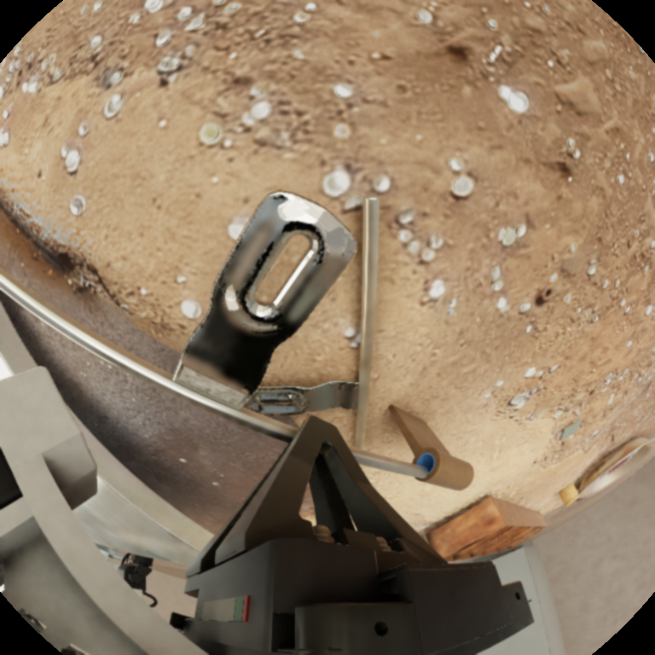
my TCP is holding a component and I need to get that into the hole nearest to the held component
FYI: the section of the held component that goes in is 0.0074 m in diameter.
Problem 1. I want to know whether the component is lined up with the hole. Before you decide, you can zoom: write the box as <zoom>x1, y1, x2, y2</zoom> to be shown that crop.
<zoom>380, 430, 480, 530</zoom>
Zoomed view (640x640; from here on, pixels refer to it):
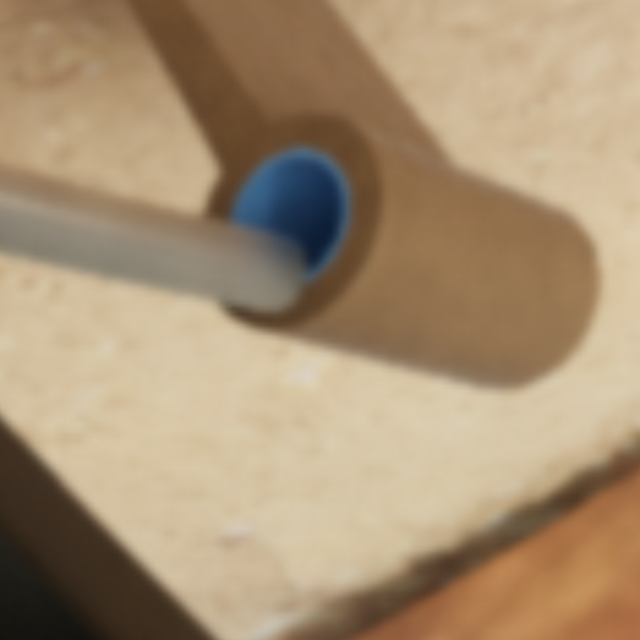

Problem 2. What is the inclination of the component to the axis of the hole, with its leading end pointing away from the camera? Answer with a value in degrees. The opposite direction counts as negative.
-1

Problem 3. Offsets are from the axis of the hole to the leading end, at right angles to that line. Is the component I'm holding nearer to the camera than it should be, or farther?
It's nearer than it should be.

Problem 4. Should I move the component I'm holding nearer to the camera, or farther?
I should move it farther.

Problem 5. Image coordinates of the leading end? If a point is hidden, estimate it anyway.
[282, 275]

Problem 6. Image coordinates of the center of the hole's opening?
[288, 219]

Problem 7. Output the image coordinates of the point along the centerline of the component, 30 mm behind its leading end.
[63, 223]

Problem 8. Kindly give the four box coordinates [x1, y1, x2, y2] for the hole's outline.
[234, 156, 343, 284]

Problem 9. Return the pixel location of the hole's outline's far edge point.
[240, 204]

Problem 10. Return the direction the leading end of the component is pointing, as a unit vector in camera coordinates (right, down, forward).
[0.81, 0.45, 0.37]

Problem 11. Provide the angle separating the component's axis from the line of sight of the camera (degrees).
39°

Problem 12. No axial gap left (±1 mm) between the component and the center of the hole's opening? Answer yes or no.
Yes

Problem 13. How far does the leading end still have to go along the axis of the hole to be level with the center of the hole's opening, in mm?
0.6 mm

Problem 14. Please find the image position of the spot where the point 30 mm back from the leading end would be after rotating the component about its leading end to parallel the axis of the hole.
[73, 206]

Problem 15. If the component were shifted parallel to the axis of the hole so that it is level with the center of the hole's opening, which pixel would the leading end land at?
[286, 276]

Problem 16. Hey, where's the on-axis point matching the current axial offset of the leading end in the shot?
[284, 218]
